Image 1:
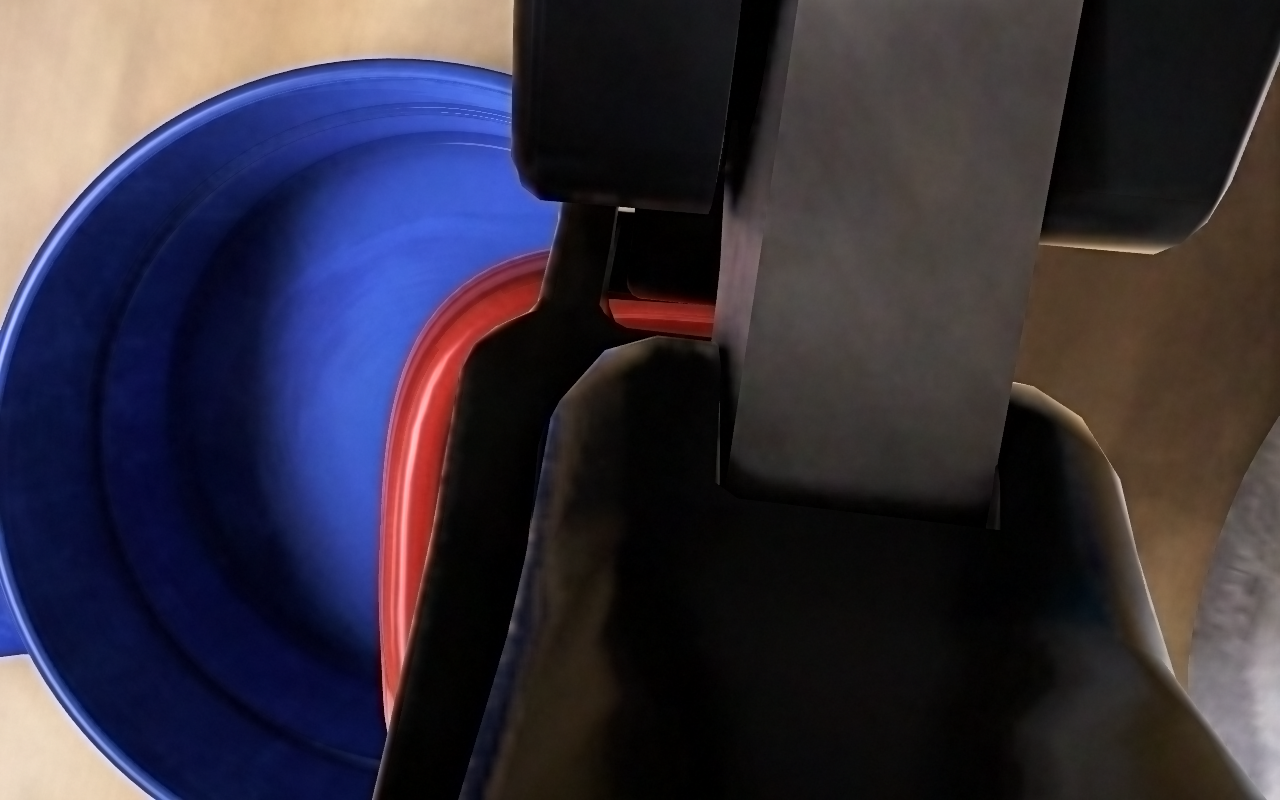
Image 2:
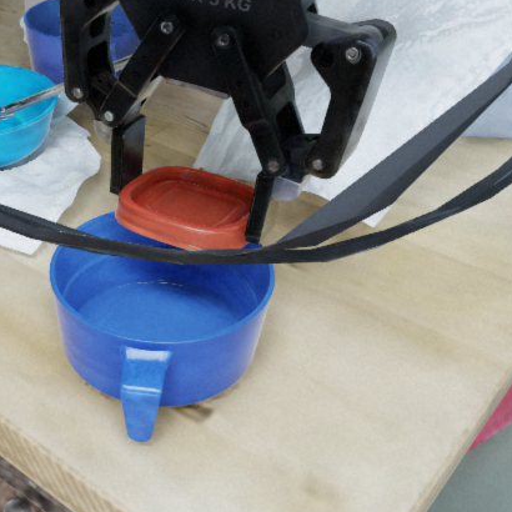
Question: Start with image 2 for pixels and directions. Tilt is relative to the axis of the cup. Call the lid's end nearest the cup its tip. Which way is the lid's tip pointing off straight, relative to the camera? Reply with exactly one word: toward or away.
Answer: toward
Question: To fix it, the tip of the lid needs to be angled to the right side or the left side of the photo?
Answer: It needs to be angled to the right side.
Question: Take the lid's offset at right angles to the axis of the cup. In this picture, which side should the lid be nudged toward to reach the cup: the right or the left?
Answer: It should be nudged toward the left.
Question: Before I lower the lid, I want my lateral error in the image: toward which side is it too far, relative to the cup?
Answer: The right.
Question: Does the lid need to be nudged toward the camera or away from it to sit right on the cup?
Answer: Toward it
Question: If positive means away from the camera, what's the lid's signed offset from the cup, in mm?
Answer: +30 mm
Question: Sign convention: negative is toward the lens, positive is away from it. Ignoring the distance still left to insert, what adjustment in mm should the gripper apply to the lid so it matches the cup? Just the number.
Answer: -30
